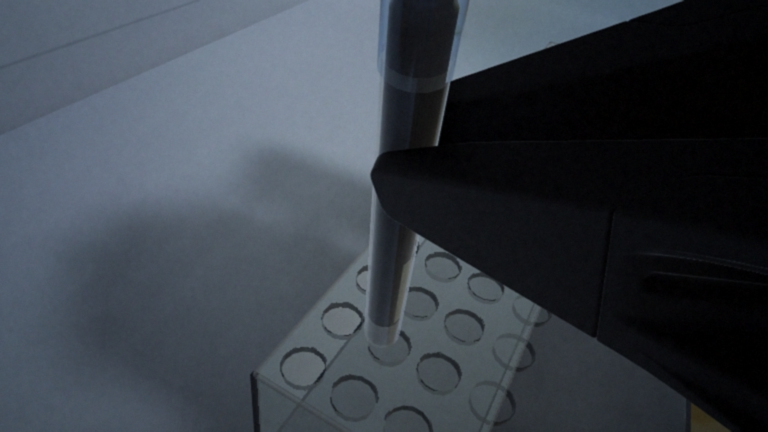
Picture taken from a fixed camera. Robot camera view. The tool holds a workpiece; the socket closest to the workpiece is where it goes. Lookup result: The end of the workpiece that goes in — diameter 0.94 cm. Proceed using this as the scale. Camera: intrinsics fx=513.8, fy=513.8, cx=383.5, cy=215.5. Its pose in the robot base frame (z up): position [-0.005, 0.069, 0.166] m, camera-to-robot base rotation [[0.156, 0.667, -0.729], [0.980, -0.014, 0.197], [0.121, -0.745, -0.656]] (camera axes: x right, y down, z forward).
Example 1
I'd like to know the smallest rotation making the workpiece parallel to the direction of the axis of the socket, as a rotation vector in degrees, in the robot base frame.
[-6, -12, 0]

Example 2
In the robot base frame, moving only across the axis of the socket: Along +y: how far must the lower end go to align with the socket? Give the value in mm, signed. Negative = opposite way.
+3.1

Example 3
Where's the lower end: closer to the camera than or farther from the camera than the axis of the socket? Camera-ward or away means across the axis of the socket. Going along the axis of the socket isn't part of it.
Closer

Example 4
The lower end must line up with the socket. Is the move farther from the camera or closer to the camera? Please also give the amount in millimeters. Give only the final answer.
1.8 mm farther

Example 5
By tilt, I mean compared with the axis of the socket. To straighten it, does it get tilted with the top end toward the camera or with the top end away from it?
Top away

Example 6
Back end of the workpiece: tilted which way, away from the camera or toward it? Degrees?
Toward the camera, 13°

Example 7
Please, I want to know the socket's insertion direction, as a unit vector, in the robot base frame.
[0.00, 0.00, -1.00]

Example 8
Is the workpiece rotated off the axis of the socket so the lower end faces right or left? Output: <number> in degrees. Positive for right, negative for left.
+1

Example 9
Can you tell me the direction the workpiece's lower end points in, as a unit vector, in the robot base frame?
[-0.21, 0.10, -0.97]
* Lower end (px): (382, 330)
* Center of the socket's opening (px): (389, 344)
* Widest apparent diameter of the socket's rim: 42 px
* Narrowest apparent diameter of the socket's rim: 35 px
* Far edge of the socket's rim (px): (392, 327)
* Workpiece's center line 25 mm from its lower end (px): (387, 286)
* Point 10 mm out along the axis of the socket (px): (394, 322)
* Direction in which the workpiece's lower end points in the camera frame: [-0.05, 0.58, 0.81]
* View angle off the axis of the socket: 35°
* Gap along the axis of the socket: 7.8 mm
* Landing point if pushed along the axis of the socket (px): (378, 347)
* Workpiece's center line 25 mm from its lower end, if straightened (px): (394, 267)
